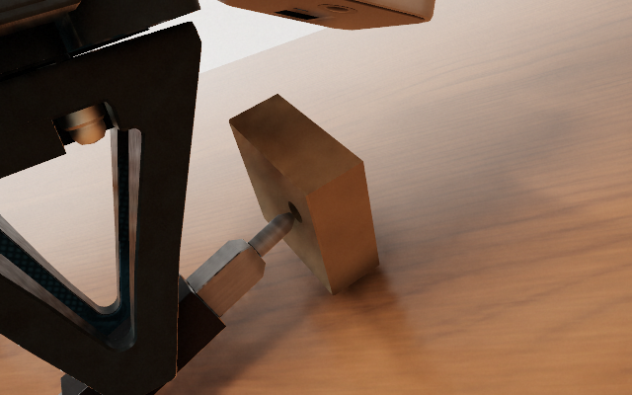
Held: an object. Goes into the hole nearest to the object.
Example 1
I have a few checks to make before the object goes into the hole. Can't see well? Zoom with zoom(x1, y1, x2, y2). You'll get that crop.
zoom(170, 180, 310, 320)
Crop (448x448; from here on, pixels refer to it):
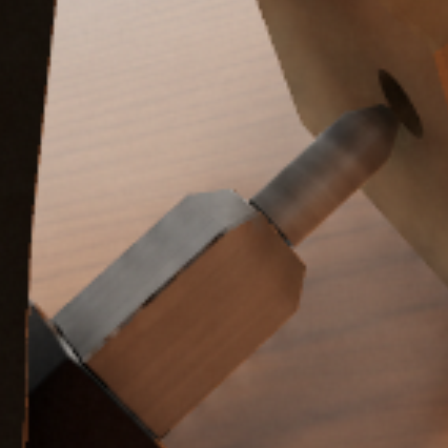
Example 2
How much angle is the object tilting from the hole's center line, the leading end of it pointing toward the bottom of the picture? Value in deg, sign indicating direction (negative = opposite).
-11
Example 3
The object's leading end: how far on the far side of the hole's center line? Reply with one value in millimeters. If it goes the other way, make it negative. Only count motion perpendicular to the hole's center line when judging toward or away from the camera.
1.6
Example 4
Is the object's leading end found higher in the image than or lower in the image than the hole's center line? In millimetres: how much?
lower, 0.3 mm
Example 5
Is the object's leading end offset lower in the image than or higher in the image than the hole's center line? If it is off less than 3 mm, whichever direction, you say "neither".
neither
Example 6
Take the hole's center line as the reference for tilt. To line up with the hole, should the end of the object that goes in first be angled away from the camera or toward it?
away
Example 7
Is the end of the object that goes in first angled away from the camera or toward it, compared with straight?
toward
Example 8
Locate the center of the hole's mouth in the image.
[400, 104]
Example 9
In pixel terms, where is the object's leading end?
[392, 112]
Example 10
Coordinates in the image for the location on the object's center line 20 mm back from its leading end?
[215, 276]
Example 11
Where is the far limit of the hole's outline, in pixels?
[392, 109]
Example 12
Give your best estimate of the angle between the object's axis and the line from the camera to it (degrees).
81°
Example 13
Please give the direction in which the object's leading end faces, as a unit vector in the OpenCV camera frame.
[0.72, -0.66, 0.21]
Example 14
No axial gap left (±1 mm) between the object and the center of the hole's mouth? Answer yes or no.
yes
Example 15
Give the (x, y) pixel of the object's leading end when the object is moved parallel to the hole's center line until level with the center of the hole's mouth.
[398, 109]
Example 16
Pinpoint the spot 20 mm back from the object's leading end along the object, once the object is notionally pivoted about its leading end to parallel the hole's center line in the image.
[187, 238]
